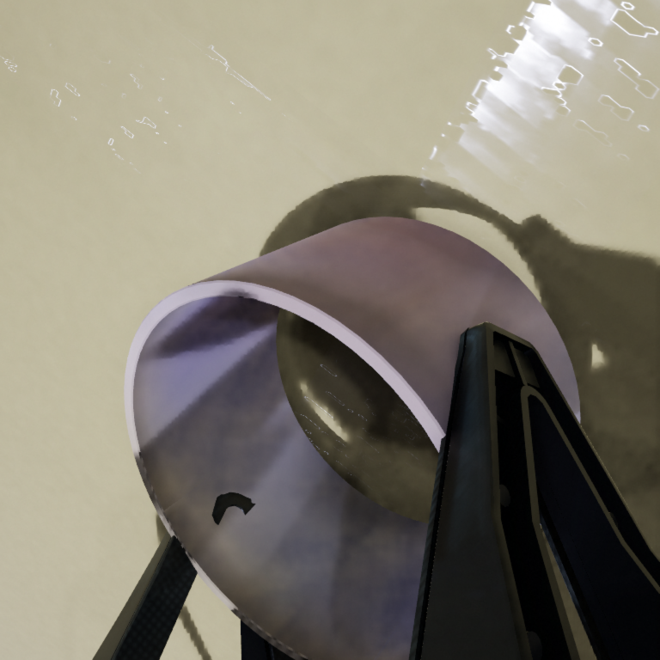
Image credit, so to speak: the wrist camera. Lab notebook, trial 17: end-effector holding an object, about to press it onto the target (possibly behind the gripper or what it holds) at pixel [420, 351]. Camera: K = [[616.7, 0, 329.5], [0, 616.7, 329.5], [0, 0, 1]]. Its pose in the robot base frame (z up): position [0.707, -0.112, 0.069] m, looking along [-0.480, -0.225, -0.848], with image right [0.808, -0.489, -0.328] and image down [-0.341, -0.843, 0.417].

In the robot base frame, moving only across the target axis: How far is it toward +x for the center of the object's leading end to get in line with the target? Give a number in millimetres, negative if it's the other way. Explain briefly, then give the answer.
Move to the right ≈ 0.6 mm, along [0.65, -0.76, 0.00]
Move away from the viewer ≈ -1.8 mm, along [-0.76, -0.65, 0.00]
x: 0.6 × 0.65 + -1.8 × -0.76 = 1.8 mm
So: 1.8
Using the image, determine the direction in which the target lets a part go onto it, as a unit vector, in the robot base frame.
[0.00, 0.00, -1.00]
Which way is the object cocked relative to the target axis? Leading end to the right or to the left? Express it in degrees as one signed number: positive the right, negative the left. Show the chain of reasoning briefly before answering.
Leading end at x=401, y=386
30 mm back along its center line: x=330, y=448
If it were straight, that would be at x=366, y=461
The difference has a component of 39.1 px to the left
At about 5.02 px/mm, that's 39.1 / 5.02 = 7.8 mm
Its tail end leans asin(7.8 / 30) = 15° that way, so its leading end points to the right
So: 15
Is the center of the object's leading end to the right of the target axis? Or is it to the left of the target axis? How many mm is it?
Left, 0.6 mm
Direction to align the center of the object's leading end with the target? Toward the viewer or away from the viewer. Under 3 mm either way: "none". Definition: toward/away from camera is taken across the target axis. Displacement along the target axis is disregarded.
none
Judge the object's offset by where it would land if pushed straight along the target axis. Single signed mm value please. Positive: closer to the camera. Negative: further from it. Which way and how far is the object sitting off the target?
-1.8
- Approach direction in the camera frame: [0.33, -0.42, 0.85]
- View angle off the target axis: 29°
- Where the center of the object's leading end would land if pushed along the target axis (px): x=415, y=356
